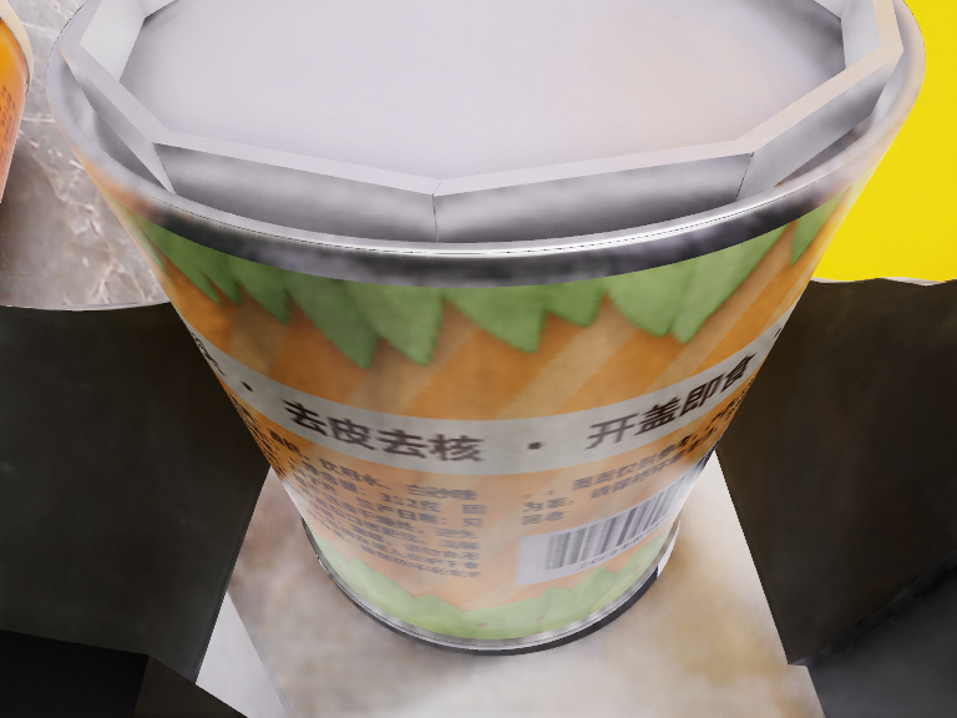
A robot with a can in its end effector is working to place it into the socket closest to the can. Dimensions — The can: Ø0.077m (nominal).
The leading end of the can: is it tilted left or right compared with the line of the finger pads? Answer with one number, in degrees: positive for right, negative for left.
-1
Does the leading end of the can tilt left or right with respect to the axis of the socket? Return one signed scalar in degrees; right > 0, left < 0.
1
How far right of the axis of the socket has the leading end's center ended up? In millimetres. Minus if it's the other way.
-0.5
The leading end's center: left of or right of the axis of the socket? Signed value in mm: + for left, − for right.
0.5
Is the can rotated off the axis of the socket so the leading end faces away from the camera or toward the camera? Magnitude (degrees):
8° away
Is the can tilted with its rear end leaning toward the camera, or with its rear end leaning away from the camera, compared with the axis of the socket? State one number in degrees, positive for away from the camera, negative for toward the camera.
-8
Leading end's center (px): (489,444)
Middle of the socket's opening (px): (491,462)
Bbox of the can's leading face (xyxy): [298, 307, 684, 650]
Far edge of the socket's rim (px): (491,341)
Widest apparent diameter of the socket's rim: 379 px
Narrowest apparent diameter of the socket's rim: 313 px
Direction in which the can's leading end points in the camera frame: [0.03, 0.63, 0.78]
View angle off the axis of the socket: 37°
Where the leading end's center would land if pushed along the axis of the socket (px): (488,464)
